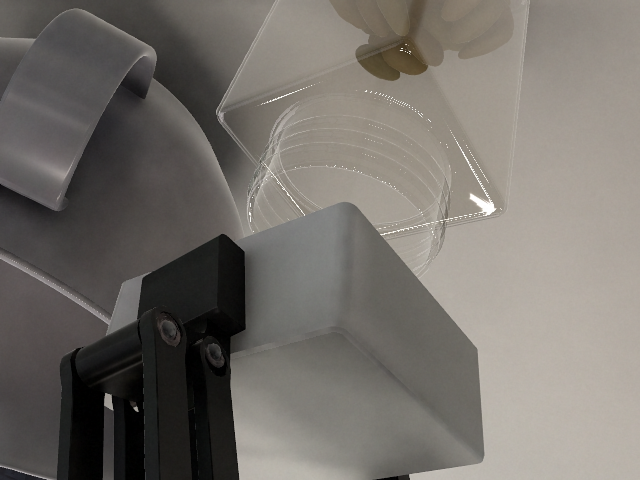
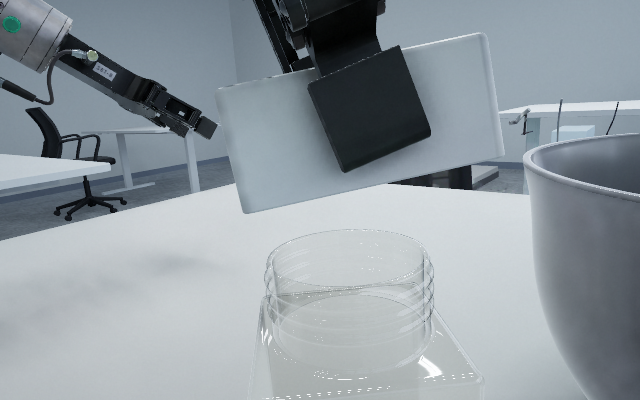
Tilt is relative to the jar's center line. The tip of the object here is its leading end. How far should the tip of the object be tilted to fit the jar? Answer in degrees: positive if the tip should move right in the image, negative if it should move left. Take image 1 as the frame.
+9°
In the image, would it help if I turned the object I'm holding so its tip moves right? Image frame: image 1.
Yes
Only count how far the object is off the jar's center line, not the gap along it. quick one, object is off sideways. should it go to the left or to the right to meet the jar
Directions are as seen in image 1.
to the right
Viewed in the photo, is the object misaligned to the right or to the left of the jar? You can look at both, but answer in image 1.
Left
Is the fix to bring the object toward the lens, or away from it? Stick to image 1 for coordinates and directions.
Toward the lens, 4.0 mm.
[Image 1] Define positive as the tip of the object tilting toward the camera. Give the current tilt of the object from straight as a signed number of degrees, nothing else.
-2
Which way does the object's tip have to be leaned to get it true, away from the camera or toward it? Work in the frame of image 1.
Toward
